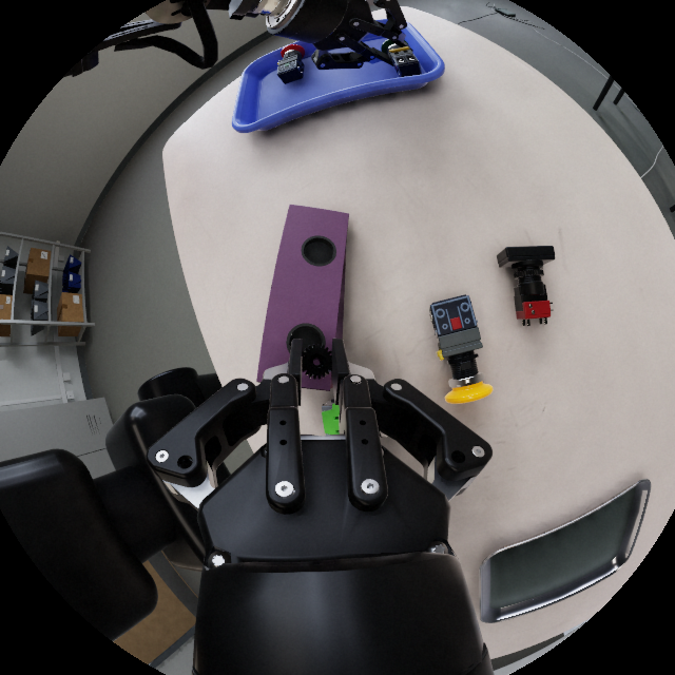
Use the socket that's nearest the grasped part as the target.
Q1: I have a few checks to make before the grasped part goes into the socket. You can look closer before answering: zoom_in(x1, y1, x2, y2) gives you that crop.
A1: zoom_in(270, 310, 410, 450)
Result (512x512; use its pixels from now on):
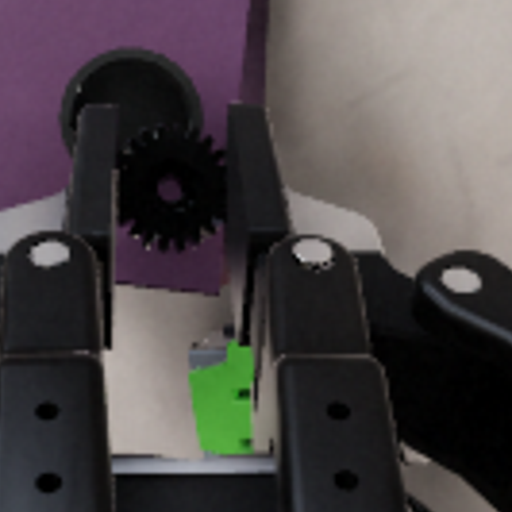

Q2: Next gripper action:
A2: Tilt the grasped part's tail end 3° to the right and 2° toward the bottom of the picture, pivoting on its leading end. Shift the grasped part 6.2 mm to the left and 16.1 mm toward the top of the picture. Then slide it straight in.
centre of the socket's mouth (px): x=131, y=118
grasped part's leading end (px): x=168, y=192
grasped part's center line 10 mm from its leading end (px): x=171, y=186
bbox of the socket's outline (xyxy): [70, 58, 191, 179]
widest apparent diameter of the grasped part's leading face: 120 px
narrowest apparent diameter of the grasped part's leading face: 118 px

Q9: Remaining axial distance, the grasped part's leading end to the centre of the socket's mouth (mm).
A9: Unclear from nearly end-on: probably 5 to 25 mm. A look from the side would help.
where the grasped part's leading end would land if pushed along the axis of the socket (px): x=161, y=198
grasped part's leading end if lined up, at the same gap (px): x=135, y=103
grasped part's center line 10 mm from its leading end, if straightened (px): x=173, y=189
